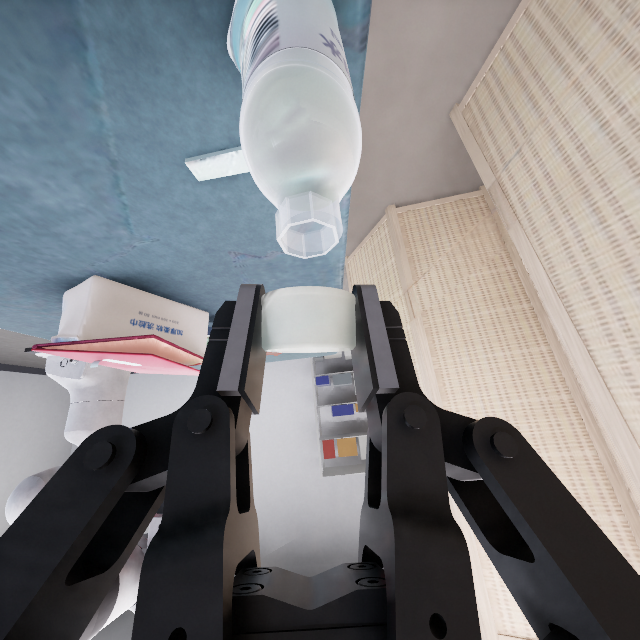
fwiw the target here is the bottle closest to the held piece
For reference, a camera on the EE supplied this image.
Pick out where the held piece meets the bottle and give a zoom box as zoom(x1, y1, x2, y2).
zoom(170, 90, 430, 350)
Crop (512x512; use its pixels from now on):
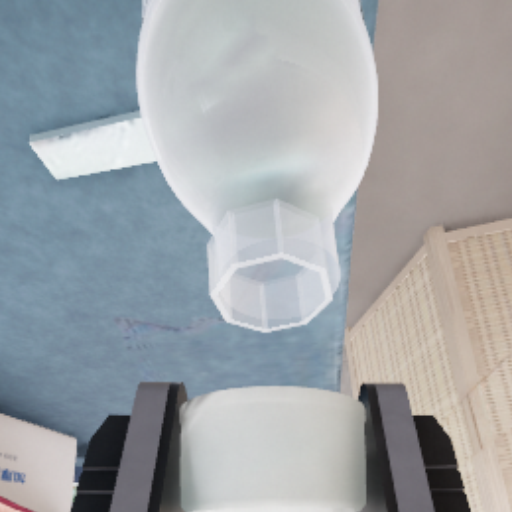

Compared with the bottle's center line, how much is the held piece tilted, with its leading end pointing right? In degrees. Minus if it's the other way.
5

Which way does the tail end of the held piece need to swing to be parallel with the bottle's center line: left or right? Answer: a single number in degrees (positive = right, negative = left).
5

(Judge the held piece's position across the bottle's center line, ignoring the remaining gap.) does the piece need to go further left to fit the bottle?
no

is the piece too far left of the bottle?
yes

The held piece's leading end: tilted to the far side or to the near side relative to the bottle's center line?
near side

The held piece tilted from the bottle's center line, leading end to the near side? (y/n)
yes

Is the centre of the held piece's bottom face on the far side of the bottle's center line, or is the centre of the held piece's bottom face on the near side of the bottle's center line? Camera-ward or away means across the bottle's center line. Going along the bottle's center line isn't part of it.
near side

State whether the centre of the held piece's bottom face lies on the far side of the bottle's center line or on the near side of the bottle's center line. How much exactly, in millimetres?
near side, 9.3 mm
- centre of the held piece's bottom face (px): [273, 414]
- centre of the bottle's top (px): [273, 297]
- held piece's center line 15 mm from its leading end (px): [274, 501]
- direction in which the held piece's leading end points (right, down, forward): [-0.02, -0.98, 0.18]
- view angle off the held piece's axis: 75°
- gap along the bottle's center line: 31.2 mm
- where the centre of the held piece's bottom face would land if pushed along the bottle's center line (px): [259, 268]
